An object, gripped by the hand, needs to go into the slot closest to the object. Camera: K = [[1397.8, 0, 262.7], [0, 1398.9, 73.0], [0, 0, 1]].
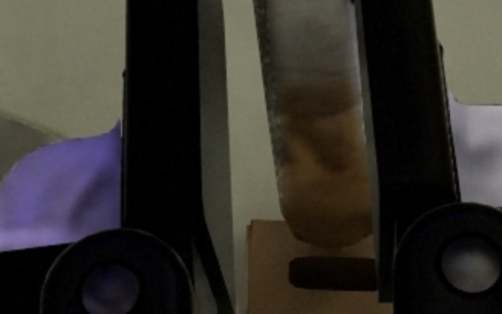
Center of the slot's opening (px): [340, 273]
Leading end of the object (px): [336, 239]
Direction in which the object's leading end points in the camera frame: [0.09, 0.42, 0.91]
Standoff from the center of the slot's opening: 4 mm
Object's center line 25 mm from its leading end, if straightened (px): [346, 153]
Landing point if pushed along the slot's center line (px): [335, 250]
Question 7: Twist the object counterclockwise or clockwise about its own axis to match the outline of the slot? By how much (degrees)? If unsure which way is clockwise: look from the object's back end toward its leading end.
5 degrees clockwise
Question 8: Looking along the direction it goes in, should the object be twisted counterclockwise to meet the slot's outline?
No.
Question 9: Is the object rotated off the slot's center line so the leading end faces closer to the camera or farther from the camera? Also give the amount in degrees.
14 degrees farther
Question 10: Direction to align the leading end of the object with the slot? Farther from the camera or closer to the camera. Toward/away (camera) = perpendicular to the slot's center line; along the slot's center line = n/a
Closer
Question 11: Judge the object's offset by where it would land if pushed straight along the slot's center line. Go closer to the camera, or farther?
Closer.
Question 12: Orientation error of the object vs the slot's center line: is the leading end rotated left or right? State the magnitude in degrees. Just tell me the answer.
4 degrees right
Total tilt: 14 degrees
